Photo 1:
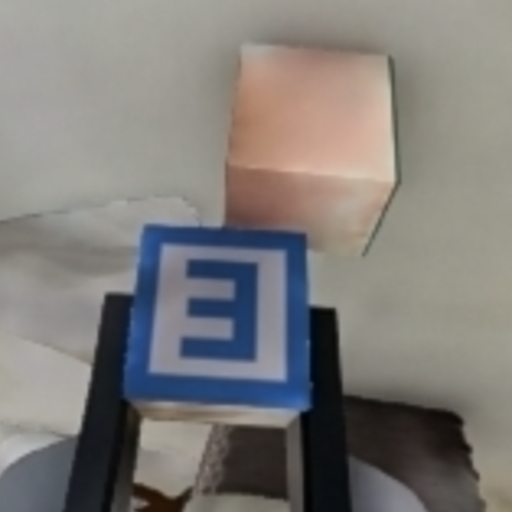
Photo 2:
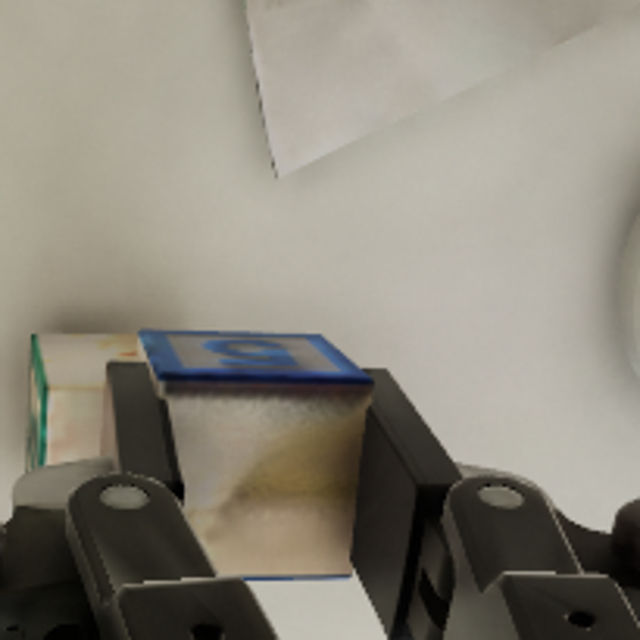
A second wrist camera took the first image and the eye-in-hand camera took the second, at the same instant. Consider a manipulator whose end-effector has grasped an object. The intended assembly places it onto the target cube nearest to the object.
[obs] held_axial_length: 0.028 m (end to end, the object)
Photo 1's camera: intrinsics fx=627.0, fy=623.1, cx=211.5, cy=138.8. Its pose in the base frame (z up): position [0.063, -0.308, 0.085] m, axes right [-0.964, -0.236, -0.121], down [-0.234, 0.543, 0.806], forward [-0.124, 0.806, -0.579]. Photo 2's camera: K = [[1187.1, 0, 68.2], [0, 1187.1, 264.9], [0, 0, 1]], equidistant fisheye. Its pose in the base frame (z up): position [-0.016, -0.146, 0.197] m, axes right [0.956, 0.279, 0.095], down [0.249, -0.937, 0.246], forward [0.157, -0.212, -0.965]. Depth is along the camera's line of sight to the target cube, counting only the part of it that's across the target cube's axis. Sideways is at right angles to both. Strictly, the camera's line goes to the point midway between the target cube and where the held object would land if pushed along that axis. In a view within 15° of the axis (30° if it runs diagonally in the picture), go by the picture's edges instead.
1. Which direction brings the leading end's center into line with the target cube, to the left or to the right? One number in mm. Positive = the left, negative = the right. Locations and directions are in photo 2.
16.8

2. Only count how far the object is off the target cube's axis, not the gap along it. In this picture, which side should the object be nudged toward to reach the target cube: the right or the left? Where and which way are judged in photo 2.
It should be nudged toward the left.

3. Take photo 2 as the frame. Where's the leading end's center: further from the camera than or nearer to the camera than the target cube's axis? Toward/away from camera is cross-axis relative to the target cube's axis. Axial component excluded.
nearer

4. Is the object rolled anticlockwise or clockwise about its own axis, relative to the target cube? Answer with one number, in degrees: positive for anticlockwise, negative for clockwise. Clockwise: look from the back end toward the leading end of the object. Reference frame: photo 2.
0.0

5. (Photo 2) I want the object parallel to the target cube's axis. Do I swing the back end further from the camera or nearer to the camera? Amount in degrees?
further, 6.5 deg

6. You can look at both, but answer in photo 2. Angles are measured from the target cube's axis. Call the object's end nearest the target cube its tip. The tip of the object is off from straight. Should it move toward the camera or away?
toward

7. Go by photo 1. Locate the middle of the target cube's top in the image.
(302,216)

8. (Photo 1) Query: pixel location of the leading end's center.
(223,254)

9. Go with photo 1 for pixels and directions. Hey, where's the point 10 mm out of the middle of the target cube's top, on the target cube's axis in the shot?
(300,267)

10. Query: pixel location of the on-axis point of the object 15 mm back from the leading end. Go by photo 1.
(219,334)

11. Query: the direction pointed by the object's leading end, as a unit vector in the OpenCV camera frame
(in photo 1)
[0.06, -0.86, 0.50]

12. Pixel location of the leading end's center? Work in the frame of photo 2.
(225,421)

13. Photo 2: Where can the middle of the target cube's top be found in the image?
(129,473)

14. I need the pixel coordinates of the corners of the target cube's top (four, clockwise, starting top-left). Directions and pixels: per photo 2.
(41,387), (226,388), (210,552), (34,554)

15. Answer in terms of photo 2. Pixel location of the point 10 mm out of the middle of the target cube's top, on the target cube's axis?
(138,501)

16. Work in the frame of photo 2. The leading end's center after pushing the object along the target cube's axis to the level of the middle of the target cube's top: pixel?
(219,411)

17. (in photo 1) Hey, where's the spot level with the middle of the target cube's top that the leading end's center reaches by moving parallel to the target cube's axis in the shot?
(226,234)
